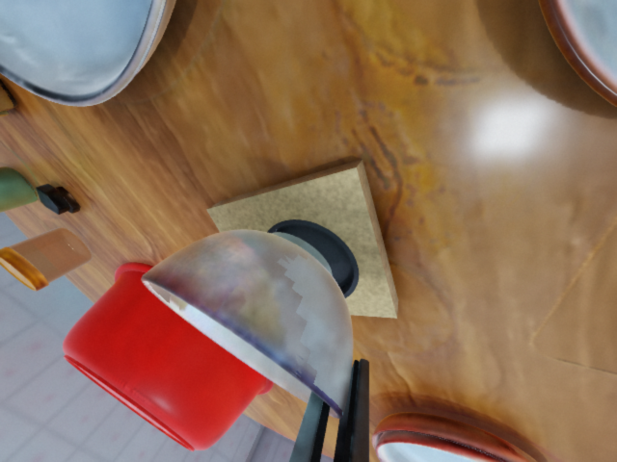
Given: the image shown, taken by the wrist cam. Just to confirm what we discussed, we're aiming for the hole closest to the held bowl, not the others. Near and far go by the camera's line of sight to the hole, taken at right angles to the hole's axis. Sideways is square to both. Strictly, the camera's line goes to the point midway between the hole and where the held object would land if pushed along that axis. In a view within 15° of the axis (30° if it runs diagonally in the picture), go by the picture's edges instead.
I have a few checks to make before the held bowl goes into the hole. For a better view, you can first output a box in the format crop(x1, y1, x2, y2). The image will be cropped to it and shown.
crop(160, 70, 460, 370)
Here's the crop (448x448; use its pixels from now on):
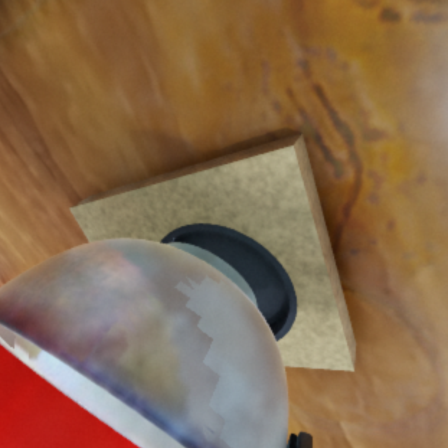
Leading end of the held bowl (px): [204, 286]
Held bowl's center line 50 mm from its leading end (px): [137, 384]
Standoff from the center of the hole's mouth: 0.027 m
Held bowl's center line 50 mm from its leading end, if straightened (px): [144, 375]
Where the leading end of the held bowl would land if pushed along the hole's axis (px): [225, 254]
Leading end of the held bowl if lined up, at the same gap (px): [200, 325]

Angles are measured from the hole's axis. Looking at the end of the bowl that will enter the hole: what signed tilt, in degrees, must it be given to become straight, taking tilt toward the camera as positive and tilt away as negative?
-14°

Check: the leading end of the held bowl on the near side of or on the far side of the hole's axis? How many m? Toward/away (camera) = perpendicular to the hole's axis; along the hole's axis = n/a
Near side, 0.027 m
